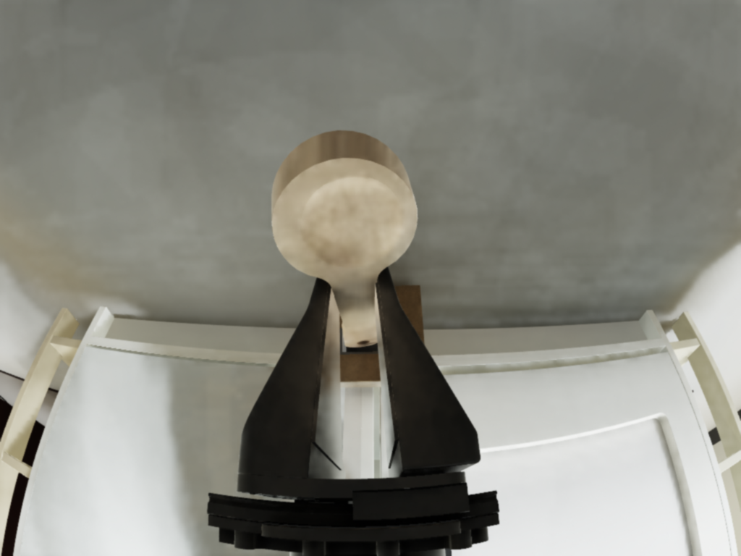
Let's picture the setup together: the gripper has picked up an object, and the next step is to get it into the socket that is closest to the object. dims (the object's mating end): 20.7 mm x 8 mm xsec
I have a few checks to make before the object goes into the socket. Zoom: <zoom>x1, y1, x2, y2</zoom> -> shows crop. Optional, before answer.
<zoom>300, 280, 400, 380</zoom>
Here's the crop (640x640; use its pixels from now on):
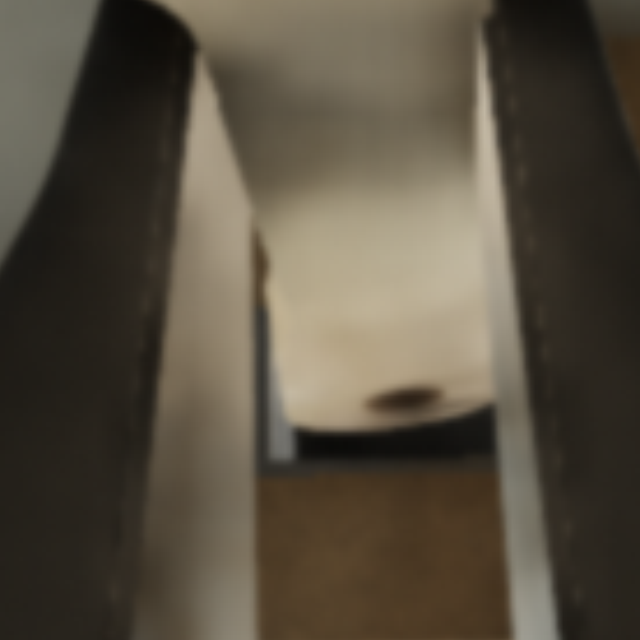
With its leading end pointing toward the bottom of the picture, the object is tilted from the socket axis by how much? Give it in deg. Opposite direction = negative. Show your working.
Leading end at (401, 383)
50 mm back along its center line: (372, 214)
If it were straight, that would be at (380, 219)
The difference has a component of 5.1 px toward the top of the picture
At about 13.77 px/mm, that's 5.1 / 13.77 = 0.4 mm
Its tail end leans asin(0.4 / 50) = 0° that way
Final answer: 0
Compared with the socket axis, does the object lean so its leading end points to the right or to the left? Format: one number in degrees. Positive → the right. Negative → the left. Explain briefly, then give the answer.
Leading end at (401, 383)
50 mm back along its center line: (372, 214)
If it were straight, that would be at (380, 219)
The difference has a component of 8.3 px to the left
At about 14.45 px/mm, that's 8.3 / 14.45 = 0.6 mm
Its tail end leans asin(0.6 / 50) = 1° that way, so its leading end points to the right
Final answer: 1
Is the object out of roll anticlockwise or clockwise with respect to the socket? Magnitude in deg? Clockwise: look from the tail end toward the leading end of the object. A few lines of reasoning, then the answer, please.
Across its leading end, its midline runs from (343, 393) to (460, 374)
Matched to the socket, that would run from (342, 385) to (461, 382)
So it's rolled about 8° anticlockwise
Final answer: 8 deg anticlockwise
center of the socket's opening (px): (410, 386)
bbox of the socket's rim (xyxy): [269, 312, 554, 460]
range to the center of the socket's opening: 20.4 cm
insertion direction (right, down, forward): [0.01, 0.40, 0.92]
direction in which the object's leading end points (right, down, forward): [0.02, 0.41, 0.91]
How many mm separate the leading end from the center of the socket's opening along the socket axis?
Can't tell exactly when looking along the axis: about 0 to 14 mm. A side view would settle it.
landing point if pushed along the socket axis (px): (403, 395)
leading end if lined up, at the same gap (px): (408, 375)
